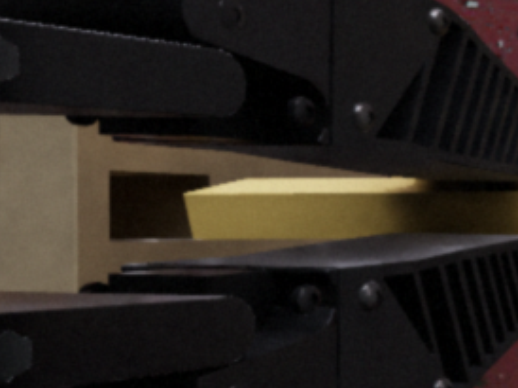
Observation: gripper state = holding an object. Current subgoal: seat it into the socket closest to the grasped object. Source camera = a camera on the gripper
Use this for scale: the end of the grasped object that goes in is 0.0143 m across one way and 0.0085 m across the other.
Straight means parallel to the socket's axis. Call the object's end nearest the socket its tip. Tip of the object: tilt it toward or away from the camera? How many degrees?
Away, 5°

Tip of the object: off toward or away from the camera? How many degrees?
Toward, 5°

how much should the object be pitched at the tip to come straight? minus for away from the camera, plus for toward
-5°

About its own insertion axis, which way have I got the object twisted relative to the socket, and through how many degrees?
Counterclockwise, through 13 degrees.

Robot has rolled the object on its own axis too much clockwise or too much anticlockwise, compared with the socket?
anticlockwise

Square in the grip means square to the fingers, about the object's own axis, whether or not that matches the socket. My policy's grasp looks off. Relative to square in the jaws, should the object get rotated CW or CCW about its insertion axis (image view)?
CW

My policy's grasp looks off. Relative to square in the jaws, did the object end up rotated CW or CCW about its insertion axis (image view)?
CCW

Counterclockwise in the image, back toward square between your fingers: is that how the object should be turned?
No

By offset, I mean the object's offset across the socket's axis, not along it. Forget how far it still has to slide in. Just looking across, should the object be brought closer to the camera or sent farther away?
farther away

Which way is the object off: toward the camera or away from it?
Toward the camera, 1.7 mm.
